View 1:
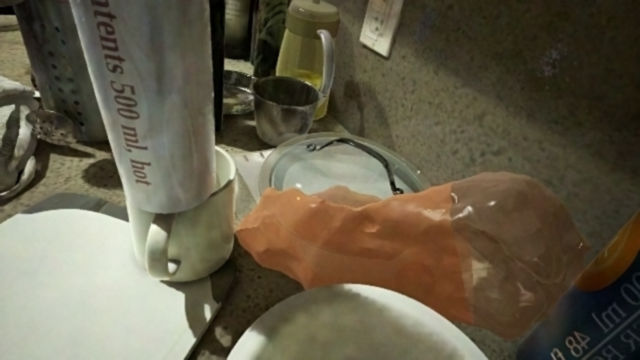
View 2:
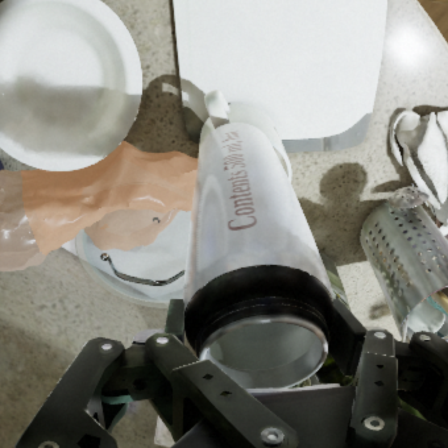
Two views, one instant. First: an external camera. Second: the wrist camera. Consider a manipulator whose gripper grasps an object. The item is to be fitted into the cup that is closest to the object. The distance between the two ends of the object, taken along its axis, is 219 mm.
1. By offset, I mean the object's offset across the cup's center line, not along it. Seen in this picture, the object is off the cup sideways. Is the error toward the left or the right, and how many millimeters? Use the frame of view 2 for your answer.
Toward the left, 5 mm

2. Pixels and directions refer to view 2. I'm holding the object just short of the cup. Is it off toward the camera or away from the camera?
It's off toward the camera.

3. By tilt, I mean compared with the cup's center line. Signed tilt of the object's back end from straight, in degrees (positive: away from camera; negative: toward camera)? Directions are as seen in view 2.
-4°

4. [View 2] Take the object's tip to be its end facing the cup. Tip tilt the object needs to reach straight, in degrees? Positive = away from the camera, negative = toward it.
-4°
